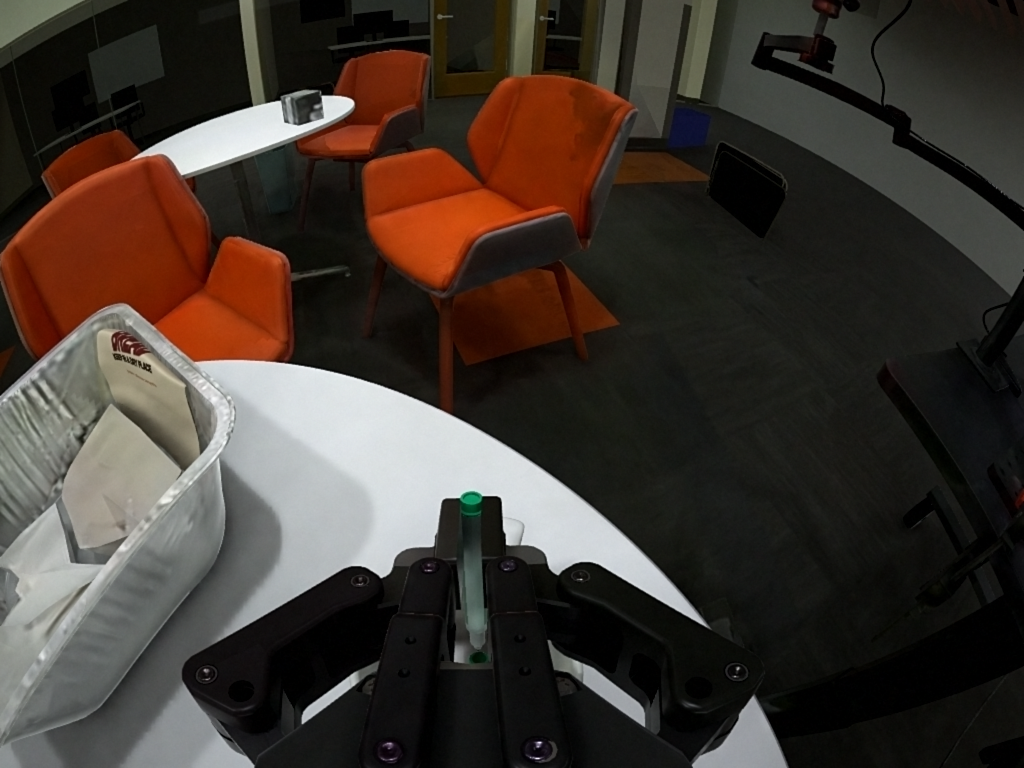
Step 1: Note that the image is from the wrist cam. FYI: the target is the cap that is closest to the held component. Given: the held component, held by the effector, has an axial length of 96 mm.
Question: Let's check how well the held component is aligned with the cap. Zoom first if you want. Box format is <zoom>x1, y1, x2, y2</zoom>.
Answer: <zoom>440, 590, 540, 690</zoom>
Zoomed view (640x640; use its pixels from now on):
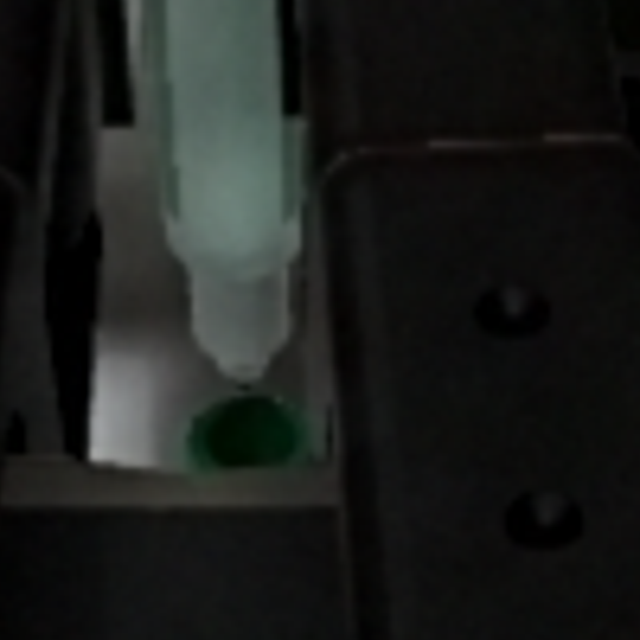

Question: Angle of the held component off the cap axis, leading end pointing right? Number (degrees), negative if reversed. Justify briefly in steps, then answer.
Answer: Leading end at (245, 386)
30 mm back along its center line: (231, 156)
If it were straight, that would be at (232, 112)
The difference has a component of 2.6 px left
At about 14.49 px/mm, that's 2.6 / 14.49 = 0.2 mm
Its back end leans asin(0.2 / 30) = 0° that way
Answer: 0

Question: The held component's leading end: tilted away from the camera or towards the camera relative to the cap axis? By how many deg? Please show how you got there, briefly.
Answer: Leading end at (245, 386)
30 mm back along its center line: (231, 156)
If it were straight, that would be at (232, 112)
The difference has a component of 40.8 px towards the camera
At about 9.58 px/mm, that's 40.8 / 9.58 = 4.3 mm
Its back end leans asin(4.3 / 30) = 8° that way, so its leading end points away from the camera
Answer: 8° away
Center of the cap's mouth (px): (250, 439)
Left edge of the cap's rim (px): (202, 440)
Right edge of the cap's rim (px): (298, 437)
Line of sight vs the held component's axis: 33°
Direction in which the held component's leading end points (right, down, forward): [-0.02, 0.92, 0.39]
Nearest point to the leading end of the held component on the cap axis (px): (249, 407)
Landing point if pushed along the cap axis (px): (246, 419)
